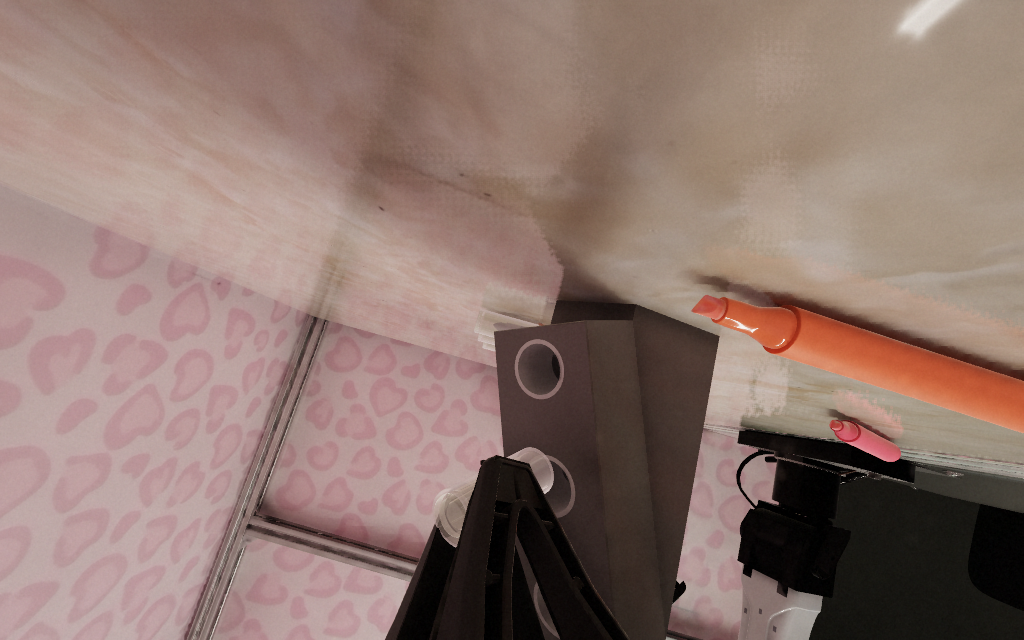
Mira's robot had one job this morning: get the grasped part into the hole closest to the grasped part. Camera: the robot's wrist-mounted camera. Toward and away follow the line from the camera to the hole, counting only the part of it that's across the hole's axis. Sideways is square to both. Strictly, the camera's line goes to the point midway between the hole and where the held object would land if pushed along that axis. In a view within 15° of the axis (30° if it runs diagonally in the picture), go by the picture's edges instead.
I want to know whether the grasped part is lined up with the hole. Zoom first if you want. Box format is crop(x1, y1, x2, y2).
crop(430, 370, 620, 560)
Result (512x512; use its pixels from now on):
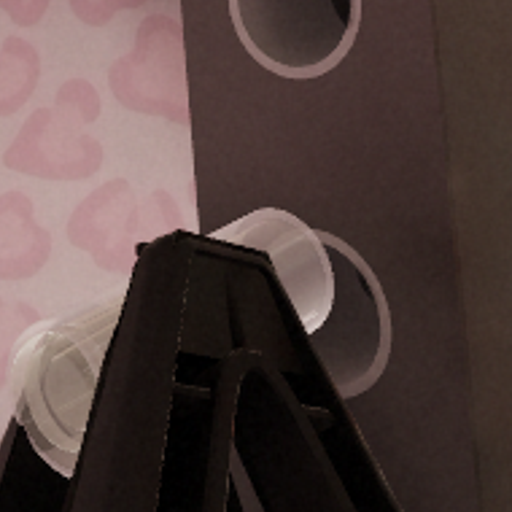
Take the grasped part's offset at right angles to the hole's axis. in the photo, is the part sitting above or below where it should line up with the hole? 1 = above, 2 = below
1
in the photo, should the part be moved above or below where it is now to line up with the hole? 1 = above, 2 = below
2
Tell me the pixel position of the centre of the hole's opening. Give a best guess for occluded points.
x=319, y=312
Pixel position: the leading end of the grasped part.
x=281, y=271
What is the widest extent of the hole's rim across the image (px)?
151
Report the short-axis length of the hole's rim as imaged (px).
109
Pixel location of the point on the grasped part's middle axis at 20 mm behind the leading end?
x=172, y=333
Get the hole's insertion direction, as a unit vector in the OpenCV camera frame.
[0.62, 0.00, 0.78]
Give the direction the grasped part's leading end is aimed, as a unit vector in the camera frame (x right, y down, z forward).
[0.62, -0.04, 0.78]
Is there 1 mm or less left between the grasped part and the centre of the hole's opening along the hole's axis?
No
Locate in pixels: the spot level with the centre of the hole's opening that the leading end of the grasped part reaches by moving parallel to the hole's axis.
x=309, y=257
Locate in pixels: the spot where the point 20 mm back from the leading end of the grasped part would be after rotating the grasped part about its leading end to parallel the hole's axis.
x=172, y=325
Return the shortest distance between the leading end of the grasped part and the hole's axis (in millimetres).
6.7
